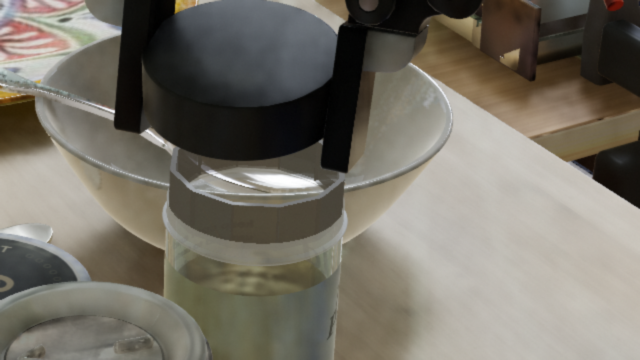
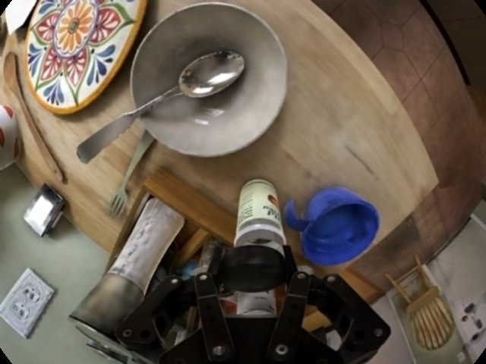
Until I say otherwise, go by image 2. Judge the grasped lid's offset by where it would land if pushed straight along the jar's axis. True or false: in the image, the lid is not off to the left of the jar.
False
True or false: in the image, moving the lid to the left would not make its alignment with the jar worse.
False
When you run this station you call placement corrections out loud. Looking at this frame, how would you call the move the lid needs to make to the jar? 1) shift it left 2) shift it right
2
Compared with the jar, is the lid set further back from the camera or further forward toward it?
Further forward
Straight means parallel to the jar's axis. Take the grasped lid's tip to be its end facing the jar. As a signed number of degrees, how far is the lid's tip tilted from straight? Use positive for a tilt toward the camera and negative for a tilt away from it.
+9°
